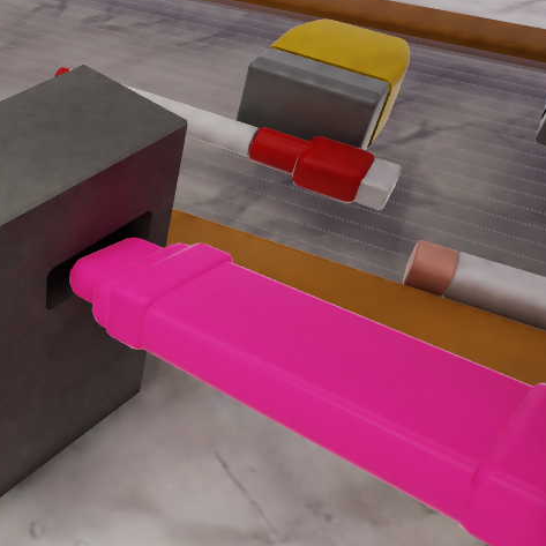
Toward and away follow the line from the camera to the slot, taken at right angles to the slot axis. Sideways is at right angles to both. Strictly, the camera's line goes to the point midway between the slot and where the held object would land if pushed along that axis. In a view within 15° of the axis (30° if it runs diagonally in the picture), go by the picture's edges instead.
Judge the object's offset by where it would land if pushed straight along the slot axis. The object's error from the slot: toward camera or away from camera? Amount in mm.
Toward camera, 3.2 mm.

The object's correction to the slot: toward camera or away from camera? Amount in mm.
Away from camera, 3.2 mm.

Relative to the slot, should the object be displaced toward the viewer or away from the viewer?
Away from the viewer

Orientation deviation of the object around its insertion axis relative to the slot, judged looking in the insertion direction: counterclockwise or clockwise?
clockwise

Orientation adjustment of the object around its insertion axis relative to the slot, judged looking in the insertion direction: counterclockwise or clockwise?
counterclockwise

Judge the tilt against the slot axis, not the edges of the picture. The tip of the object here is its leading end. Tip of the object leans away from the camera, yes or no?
Yes

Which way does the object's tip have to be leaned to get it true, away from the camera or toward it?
Toward

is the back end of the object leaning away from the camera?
no

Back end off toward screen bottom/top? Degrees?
Toward screen top, 10°

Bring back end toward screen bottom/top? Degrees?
Toward screen bottom, 10°
